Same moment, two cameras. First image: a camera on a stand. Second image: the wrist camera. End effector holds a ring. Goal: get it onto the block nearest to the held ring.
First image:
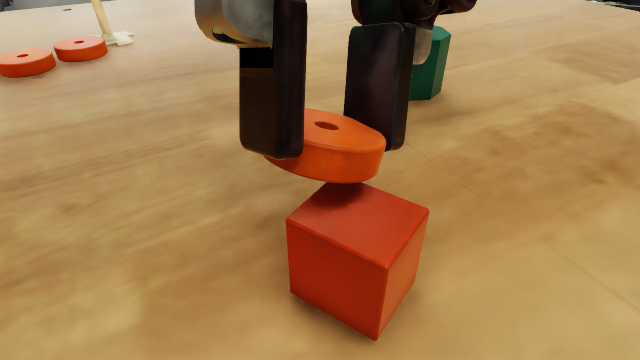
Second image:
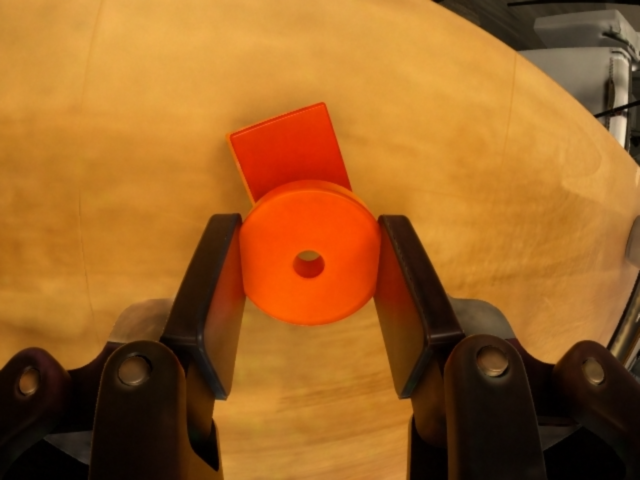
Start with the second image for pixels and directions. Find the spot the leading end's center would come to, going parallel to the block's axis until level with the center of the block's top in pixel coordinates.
(300,236)
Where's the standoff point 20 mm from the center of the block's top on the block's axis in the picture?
(323,184)
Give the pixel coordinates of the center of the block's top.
(298,172)
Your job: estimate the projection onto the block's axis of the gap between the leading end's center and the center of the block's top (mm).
9.5 mm
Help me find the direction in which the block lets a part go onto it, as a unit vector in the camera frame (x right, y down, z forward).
[-0.33, -0.32, 0.89]
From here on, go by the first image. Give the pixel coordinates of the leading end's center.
(318,156)
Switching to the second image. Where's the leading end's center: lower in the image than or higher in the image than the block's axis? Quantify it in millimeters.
lower, 18.7 mm
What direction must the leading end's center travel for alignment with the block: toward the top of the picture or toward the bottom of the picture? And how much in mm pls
up, 18.7 mm
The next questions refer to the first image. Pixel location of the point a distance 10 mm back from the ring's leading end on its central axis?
(325,125)
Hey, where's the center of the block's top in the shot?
(358,212)
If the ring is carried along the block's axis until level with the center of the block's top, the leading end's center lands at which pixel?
(318,182)
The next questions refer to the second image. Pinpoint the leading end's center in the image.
(310,248)
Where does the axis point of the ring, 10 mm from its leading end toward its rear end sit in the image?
(310,265)
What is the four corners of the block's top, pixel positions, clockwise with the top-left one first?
(228,135), (326,100), (358,206), (272,244)
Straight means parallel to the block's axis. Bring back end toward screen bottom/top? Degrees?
Toward screen top, 2°
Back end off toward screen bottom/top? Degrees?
Toward screen bottom, 2°
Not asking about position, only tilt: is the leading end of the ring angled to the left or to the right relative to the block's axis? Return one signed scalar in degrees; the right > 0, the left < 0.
17
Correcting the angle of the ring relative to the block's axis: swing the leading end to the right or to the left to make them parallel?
left
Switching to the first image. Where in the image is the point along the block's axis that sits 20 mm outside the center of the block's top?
(362,153)
